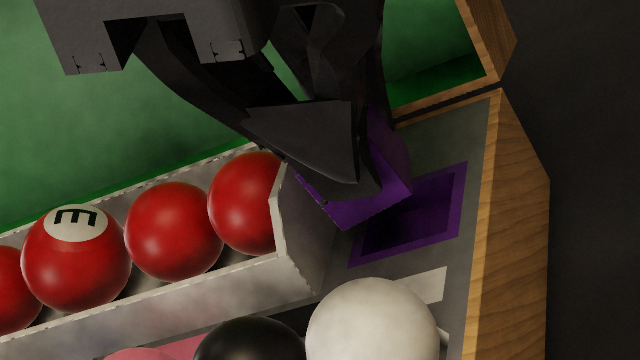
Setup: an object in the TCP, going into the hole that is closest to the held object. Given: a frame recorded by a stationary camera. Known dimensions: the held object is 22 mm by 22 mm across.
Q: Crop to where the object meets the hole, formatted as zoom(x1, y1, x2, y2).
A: zoom(290, 120, 490, 320)
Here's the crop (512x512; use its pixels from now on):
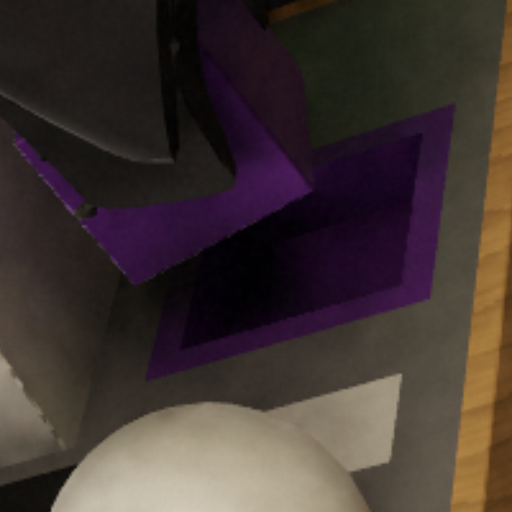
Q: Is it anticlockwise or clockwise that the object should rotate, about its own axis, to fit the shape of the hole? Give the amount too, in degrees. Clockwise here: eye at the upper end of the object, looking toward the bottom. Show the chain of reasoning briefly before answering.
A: Across its bottom, its midline runs from (134,226) to (311,130)
Matched to the hole, that would run from (135,214) to (310,143)
So it's rolled about 11° anticlockwise
Answer: Clockwise, 11 degrees
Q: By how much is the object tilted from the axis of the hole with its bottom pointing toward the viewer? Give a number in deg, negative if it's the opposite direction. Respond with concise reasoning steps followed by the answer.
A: If it were straight, the object would be seen about 60° from end-on
It's seen about 60° from end-on
Its upper end leans 60 - 60 = 0°
Answer: 0
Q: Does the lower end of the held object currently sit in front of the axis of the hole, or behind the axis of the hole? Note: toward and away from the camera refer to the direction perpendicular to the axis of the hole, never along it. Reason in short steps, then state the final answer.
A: Bottom at (221,179), hole at (303,240)
Gap along the axis ≈ 8.1 mm
Pushed straight in, it lands at (256,235)
Its miss has a component of 28.4 px away from the viewer
Scale that way ≈ 5.02 px/mm
Offset = 28.4 / 5.02 = 5.7 mm
Answer: Behind
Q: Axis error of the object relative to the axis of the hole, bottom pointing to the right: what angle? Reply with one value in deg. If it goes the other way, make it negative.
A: 6
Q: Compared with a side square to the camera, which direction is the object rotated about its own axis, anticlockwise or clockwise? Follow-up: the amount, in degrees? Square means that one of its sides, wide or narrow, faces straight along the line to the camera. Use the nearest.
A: Clockwise, 20 degrees
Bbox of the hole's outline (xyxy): [178, 132, 424, 351]
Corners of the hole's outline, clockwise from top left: (217,196), (424,132), (398,288), (178,351)
